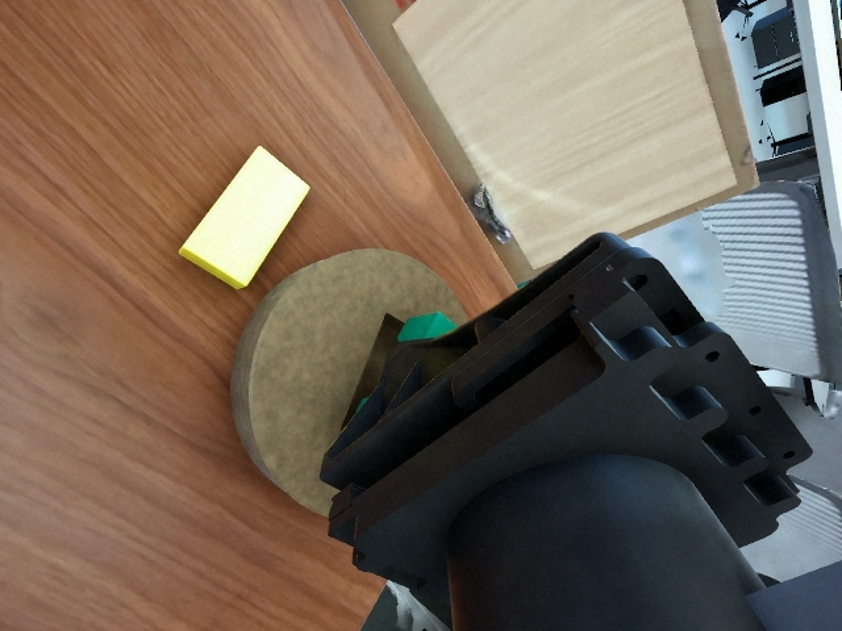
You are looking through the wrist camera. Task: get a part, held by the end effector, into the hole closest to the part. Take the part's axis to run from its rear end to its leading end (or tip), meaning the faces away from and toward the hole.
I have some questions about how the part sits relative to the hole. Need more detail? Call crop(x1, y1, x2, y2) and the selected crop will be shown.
crop(240, 310, 480, 550)
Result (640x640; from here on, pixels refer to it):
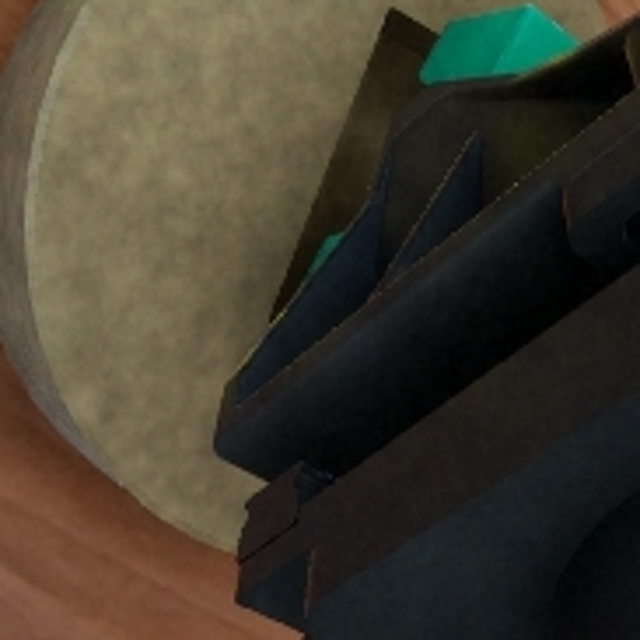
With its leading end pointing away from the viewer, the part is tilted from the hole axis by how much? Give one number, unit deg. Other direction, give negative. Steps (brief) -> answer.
If it were straight, the part would be seen about 37° from end-on
It's seen about 29° from end-on
Its rear end leans 37 - 29 = 8° toward the viewer, so its leading end points away from the viewer
Answer: 8
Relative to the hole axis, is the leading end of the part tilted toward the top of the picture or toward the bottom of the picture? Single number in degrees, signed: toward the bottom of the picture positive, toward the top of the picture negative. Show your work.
Leading end at [431, 193]
10 mm back along its center line: [457, 195]
If it were straight, that would be at [464, 197]
The difference has a component of 1.1 px toward the top of the picture
At about 5.63 px/mm, that's 1.1 / 5.63 = 0.2 mm
Its rear end leans asin(0.2 / 10) = 1° that way, so its leading end points toward the bottom of the picture
Answer: 1
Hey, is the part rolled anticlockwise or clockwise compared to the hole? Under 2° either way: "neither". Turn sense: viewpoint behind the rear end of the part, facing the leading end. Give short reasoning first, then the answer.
Across its leading end, its midline runs from [353, 341] to [501, 60]
Matched to the hole, that would run from [374, 351] to [483, 49]
So it's rolled about 9° clockwise
Answer: clockwise
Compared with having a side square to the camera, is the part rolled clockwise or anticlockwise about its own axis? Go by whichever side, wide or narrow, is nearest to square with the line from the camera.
clockwise
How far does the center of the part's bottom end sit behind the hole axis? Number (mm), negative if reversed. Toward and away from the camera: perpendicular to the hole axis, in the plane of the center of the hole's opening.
3.3
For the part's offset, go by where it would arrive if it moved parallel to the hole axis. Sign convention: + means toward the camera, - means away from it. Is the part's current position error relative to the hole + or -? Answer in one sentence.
The error is -.
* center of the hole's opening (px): [395, 186]
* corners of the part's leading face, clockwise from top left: [447, 19], [552, 100], [414, 377], [288, 303]
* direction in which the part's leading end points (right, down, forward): [-0.52, 0.10, 0.85]
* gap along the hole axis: 7.2 mm
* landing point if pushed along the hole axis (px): [409, 190]
